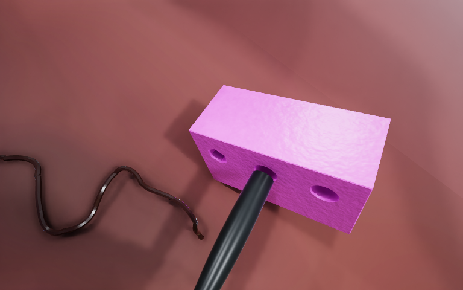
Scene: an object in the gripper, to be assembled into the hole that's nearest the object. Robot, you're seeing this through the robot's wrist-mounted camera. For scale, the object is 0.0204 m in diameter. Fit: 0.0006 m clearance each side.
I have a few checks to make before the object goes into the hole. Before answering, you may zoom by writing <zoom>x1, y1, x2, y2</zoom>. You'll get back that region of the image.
<zoom>190, 140, 310, 260</zoom>
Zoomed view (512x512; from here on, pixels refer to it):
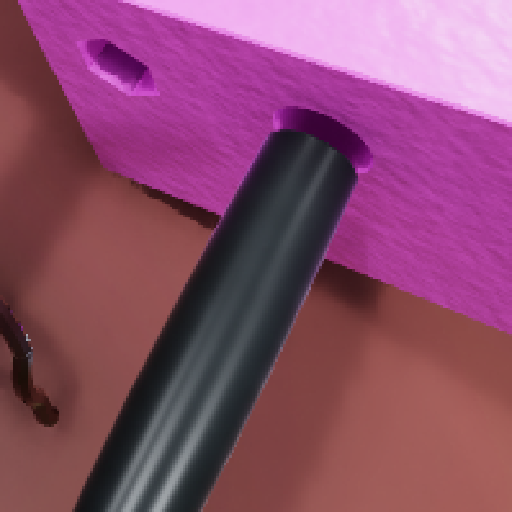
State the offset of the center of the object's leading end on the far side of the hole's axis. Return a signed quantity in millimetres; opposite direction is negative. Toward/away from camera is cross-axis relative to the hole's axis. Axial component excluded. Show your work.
Leading end at [312, 157], hole at [322, 141]
Gap along the axis ≈ 4.9 mm
Pushed straight in, it lands at [323, 137]
Its miss has a component of 4.2 px nearer to the camera
Scale that way ≈ 2.22 px/mm
Offset = 4.2 / 2.22 = 1.9 mm
So: -1.9
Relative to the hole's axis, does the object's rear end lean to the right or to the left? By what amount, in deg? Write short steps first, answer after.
Leading end at [312, 157]
50 mm back along its center line: [194, 396]
If it were straight, that would be at [191, 393]
The difference has a component of 3.9 px to the right
At about 5.91 px/mm, that's 3.9 / 5.91 = 0.7 mm
Its rear end leans asin(0.7 / 50) = 1° that way, so its leading end points to the left
So: 1 deg right
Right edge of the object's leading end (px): [358, 181]
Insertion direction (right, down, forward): [0.48, -0.75, 0.46]
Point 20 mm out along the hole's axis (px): [278, 226]
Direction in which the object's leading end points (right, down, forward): [0.47, -0.76, 0.45]
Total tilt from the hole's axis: 1 deg
